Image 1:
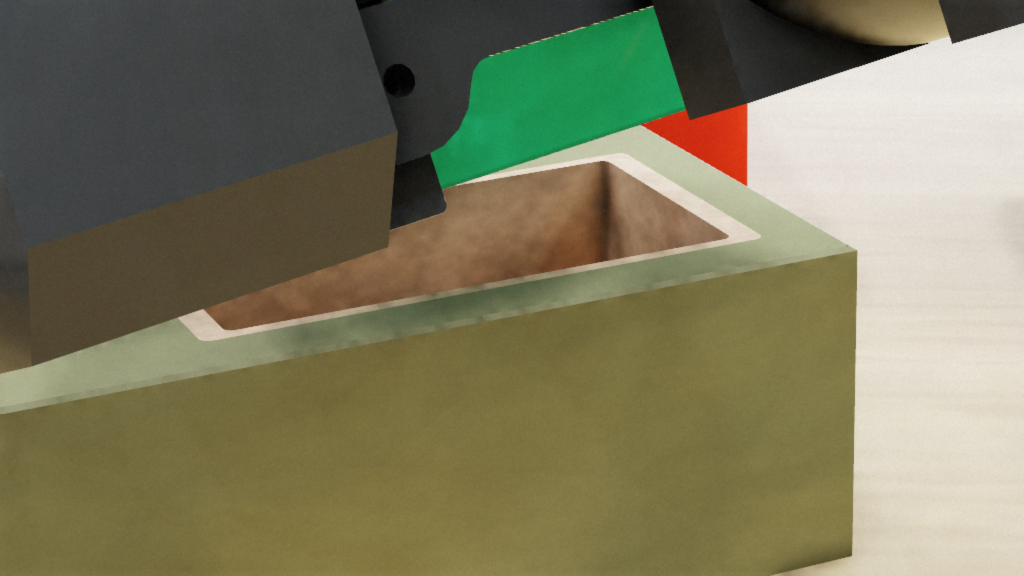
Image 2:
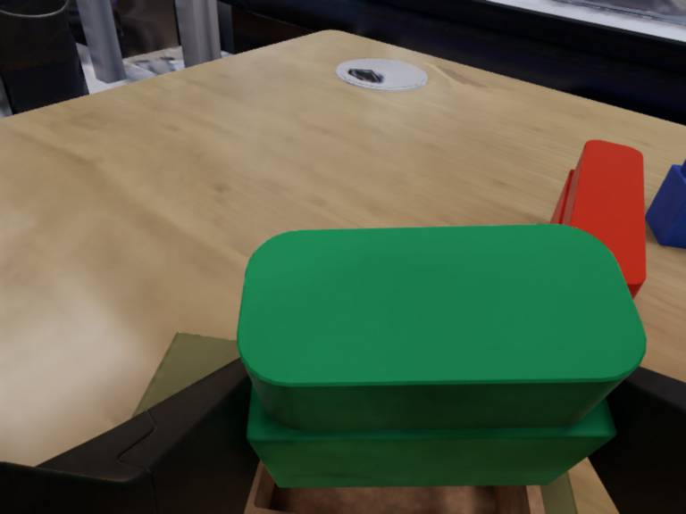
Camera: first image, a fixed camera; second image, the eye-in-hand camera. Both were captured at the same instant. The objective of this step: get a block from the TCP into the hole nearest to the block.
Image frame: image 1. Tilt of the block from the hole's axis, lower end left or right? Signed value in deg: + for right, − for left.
-3

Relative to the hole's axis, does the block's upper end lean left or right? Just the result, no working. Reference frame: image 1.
Right

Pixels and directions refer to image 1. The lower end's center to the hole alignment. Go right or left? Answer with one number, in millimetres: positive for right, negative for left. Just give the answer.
-0.2

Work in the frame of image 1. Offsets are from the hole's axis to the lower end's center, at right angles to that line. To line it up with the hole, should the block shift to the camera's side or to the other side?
the camera's side

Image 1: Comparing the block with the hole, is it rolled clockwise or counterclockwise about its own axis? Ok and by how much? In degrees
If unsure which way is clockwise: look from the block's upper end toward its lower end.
Counterclockwise, 8 degrees

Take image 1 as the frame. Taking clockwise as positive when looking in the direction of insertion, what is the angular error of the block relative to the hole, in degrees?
-8°

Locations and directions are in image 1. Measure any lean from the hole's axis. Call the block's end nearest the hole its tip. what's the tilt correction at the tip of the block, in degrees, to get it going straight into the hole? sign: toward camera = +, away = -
+16°

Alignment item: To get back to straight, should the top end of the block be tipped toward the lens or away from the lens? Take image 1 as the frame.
The top end should be tipped 16° away from the lens.

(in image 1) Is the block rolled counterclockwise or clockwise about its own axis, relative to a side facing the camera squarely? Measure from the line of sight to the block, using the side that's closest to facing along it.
Counterclockwise

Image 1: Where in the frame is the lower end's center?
(427, 114)

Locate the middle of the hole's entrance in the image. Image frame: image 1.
(431, 239)

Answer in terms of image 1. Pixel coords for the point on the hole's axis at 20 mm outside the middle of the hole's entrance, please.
(425, 89)

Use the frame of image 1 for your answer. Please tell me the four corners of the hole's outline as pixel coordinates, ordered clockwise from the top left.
(133, 240), (606, 159), (732, 237), (225, 331)

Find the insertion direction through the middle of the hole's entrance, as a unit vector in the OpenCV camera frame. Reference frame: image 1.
[0.03, 0.93, 0.35]

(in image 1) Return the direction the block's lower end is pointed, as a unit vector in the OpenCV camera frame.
[-0.03, 0.80, 0.59]

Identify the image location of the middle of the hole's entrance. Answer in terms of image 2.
(395, 458)

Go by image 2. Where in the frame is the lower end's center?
(407, 418)

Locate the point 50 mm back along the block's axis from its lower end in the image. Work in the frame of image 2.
(428, 321)

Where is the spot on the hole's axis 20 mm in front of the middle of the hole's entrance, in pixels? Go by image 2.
(406, 415)

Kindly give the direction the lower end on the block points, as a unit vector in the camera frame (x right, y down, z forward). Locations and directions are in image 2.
[0.04, 0.59, 0.81]

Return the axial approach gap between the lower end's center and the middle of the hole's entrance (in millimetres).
16.2 mm

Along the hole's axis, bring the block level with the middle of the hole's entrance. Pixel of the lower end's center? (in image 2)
(399, 453)

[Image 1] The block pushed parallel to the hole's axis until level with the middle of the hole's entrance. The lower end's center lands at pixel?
(432, 234)

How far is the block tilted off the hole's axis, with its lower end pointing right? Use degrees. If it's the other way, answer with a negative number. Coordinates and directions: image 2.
1

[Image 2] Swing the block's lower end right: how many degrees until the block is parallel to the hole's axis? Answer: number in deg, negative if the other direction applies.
-1
